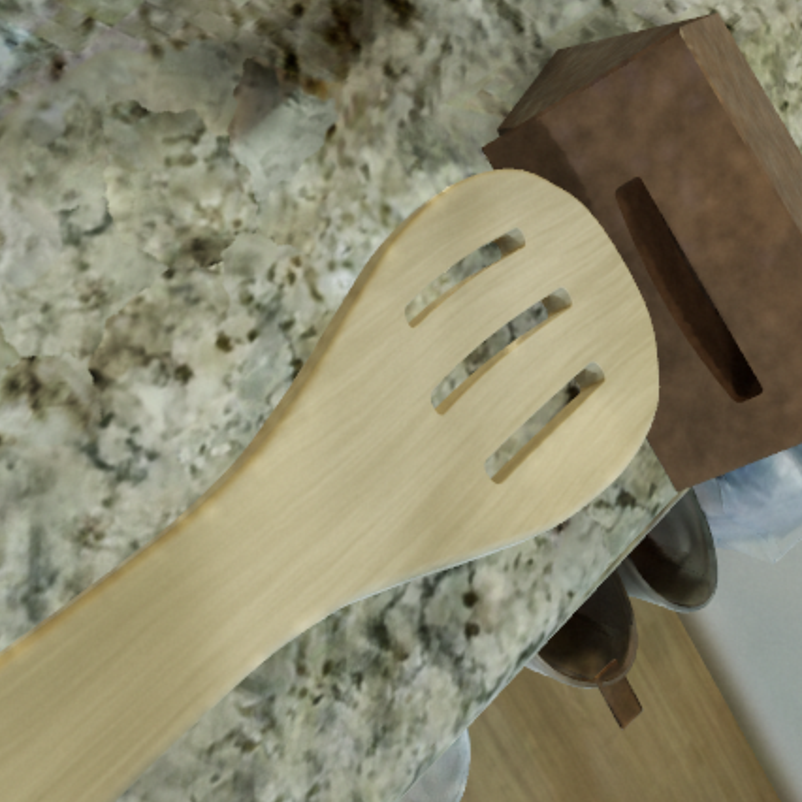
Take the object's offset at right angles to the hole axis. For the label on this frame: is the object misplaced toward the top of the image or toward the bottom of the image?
Top
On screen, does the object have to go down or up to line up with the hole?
Down
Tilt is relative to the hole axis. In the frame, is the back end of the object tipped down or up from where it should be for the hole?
down
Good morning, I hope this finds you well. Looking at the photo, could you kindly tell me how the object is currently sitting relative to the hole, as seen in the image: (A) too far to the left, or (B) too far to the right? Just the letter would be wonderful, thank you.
A
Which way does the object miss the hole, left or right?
left
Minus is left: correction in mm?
5.7 mm
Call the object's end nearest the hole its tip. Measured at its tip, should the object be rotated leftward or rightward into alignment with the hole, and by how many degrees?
Leftward, 2°
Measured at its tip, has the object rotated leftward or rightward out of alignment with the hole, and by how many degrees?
Rightward, 2°
